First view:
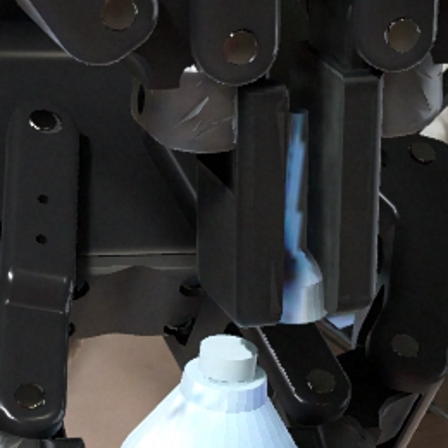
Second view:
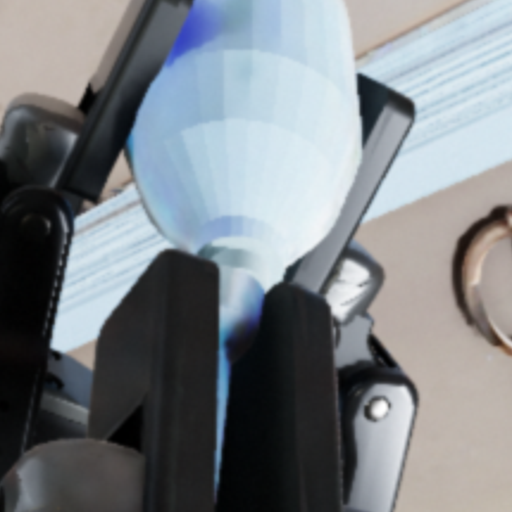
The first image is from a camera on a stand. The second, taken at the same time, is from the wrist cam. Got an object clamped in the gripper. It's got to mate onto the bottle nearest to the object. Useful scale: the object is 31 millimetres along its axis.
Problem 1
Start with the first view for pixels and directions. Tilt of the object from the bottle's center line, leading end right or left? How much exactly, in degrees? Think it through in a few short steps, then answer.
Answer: Leading end at [287, 307]
30 mm back along its center line: [300, 120]
If it were straight, that would be at [313, 124]
The difference has a component of 12.4 px left
At about 6.73 px/mm, that's 12.4 / 6.73 = 1.8 mm
Its back end leans asin(1.8 / 30) = 3° that way, so its leading end points right
Answer: 3 deg right
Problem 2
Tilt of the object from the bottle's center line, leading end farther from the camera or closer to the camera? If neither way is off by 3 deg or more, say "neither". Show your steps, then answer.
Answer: Leading end at [287, 307]
30 mm back along its center line: [300, 120]
If it were straight, that would be at [313, 124]
The difference has a component of 1.9 px farther from the camera
At about 2.2 px/mm, that's 1.9 / 2.2 = 0.9 mm
Its back end leans asin(0.9 / 30) = 2° that way, so its leading end points closer to the camera
Answer: neither
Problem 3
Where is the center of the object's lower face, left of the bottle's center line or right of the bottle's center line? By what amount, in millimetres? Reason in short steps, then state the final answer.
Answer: Leading end at [287, 307], bottle at [229, 347]
Gap along the axis ≈ 9.6 mm
Pushed straight on, it lands at [279, 362]
Its miss has a component of 51.6 px right
Scale that way ≈ 6.41 px/mm
Offset = 51.6 / 6.41 = 8.0 mm
Answer: 8.0 mm right
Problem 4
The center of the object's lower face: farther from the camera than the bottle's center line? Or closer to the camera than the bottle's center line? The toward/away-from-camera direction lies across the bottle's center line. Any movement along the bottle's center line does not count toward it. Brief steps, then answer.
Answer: The first view: leading end at [287, 307], bottle at [229, 347]
The second view: leading end at [214, 298], bottle at [236, 291]
Let g be the gap along the axis, d the offset away from the first view's camera, and s the offset to the right in the first view
s ≈ 8.0 mm
In the first view it looks 7.3 mm out along the axis: 0.91 g + 0.42 d - 0.01 s = 7.3
In the second view it looks -2.7 mm across the axis (right is positive): -0.77 d - 0.64 s = -2.7
Solving: g = 9.6 mm, d = -3.1 mm
Answer: closer
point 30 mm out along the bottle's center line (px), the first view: [252, 169]
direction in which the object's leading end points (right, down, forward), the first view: [-0.08, 0.92, 0.38]
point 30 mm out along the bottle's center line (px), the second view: [224, 471]
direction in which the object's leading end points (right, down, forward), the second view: [0.09, -0.76, 0.64]
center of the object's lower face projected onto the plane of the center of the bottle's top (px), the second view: [218, 246]
